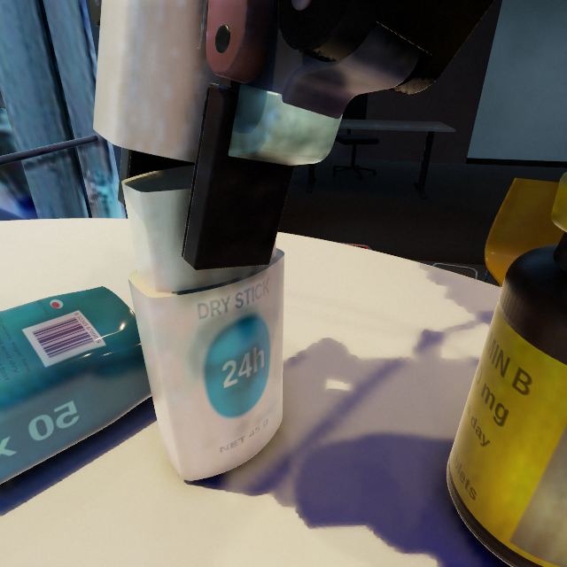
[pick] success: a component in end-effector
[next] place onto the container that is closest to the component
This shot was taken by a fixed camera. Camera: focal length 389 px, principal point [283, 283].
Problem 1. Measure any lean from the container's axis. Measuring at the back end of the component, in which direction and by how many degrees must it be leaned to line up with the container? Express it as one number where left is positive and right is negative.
+16°
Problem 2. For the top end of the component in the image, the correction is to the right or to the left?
left
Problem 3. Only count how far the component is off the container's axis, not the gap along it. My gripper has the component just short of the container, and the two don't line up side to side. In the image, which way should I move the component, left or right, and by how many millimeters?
Right, 1 mm
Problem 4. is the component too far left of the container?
yes
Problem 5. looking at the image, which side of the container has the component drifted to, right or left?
left
